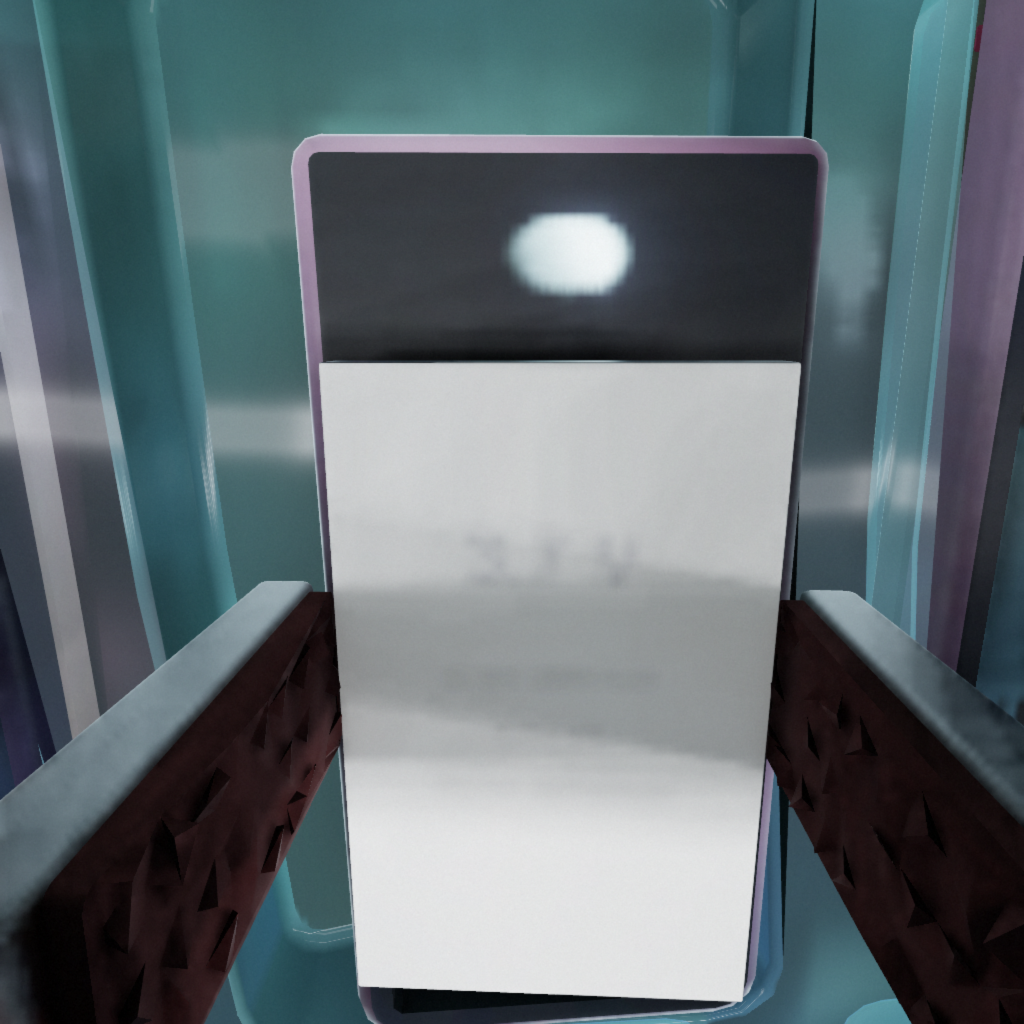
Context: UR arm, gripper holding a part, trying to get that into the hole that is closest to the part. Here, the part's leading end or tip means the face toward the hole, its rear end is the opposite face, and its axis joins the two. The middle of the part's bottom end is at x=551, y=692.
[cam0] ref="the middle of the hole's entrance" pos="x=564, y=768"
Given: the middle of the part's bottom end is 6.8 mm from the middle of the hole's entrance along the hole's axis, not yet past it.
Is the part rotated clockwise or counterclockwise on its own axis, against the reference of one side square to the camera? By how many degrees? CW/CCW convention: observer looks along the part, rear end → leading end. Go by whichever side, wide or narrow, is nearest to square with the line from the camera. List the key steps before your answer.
Across its leading end, its midline runs from x=352, y=687 to x=756, y=696
Square to the camera, that would run from x=352, y=691 to x=756, y=692
So it's rolled about 1° clockwise
Answer: clockwise, 1 degree
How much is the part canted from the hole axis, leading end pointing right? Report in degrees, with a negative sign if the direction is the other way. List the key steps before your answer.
Leading end at x=551, y=692
10 mm back along its center line: x=552, y=745
If it were straight, that would be at x=564, y=746
The difference has a component of 12.2 px left
At about 11.16 px/mm, that's 12.2 / 11.16 = 1.1 mm
Its rear end leans asin(1.1 / 10) = 6° that way, so its leading end points right
Answer: +6
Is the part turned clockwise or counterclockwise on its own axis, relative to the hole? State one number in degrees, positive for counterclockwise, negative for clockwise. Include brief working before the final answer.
Across its leading end, its midline runs from x=352, y=687 to x=756, y=696
Matched to the hole, that would run from x=352, y=689 to x=756, y=695
So it's rolled about 0°
Answer: 0
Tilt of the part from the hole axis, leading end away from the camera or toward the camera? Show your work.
Leading end at x=551, y=692
10 mm back along its center line: x=552, y=745
If it were straight, that would be at x=564, y=746
The difference has a component of 3.4 px toward the camera
At about 9.84 px/mm, that's 3.4 / 9.84 = 0.3 mm
Its rear end leans asin(0.3 / 10) = 2° that way, so its leading end points away from the camera
Answer: away
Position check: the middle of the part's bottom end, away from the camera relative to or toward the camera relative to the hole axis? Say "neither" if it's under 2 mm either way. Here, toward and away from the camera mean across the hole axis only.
toward
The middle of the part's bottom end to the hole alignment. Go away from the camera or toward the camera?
away
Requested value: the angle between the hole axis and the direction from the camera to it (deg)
35 degrees
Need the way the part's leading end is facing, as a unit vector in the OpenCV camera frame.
[0.05, -0.24, 0.97]
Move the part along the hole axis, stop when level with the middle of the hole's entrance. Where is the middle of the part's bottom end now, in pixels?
x=544, y=662
